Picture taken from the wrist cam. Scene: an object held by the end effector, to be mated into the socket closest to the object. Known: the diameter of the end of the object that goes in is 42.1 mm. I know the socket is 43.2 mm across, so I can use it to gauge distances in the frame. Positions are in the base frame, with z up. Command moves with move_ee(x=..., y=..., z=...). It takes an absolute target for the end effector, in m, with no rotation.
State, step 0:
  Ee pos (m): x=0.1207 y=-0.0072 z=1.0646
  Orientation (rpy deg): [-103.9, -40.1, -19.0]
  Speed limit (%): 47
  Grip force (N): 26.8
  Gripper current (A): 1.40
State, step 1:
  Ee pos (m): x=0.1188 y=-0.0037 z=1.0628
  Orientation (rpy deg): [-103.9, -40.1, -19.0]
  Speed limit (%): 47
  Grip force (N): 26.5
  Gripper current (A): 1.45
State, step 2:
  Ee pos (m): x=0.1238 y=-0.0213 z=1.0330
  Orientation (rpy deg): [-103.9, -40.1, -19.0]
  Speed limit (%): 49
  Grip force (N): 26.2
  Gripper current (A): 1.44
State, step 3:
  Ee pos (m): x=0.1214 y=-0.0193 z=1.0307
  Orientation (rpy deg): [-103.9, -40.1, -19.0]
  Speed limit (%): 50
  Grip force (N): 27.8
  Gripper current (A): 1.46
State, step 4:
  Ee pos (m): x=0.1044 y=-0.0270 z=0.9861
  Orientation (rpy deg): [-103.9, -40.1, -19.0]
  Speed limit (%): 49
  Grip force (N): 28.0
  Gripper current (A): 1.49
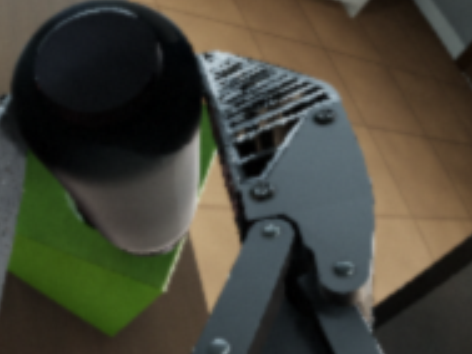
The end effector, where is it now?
x=0.1044 y=-0.0270 z=0.9861
